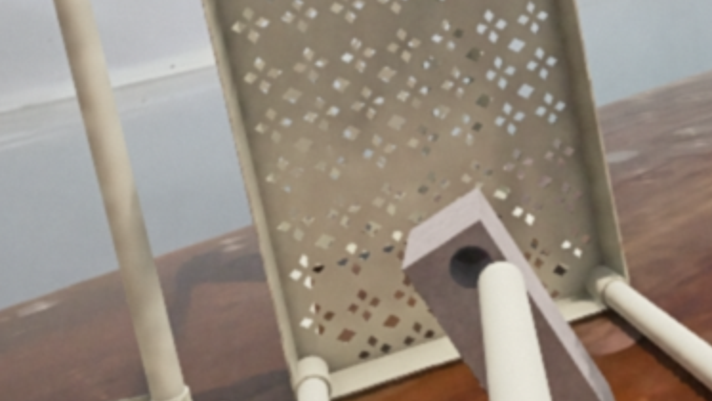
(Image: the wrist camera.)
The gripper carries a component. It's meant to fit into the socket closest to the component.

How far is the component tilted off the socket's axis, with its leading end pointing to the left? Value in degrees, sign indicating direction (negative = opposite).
1
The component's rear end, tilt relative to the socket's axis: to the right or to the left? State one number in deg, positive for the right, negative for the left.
1
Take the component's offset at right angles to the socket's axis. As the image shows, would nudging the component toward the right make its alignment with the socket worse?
Yes
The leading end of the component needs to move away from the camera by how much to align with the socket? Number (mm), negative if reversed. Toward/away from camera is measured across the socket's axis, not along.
5.2
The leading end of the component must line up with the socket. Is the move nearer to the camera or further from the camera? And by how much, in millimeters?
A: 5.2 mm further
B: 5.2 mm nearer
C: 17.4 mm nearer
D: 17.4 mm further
A
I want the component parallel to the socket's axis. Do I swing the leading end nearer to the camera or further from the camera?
further
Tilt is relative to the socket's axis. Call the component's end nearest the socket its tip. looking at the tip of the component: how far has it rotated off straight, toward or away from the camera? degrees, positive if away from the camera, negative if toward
-5°
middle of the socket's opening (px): (471,267)
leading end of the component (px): (500,283)
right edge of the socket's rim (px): (492,265)
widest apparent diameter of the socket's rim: 44 px
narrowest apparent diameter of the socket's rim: 42 px
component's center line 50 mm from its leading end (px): (513,360)
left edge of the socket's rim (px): (449,269)
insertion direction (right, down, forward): [-0.07, -0.07, 1.00]
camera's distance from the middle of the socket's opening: 32.2 cm
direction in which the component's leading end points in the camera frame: [-0.09, -0.16, 0.98]
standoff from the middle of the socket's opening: 34.7 mm
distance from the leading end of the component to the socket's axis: 11.5 mm
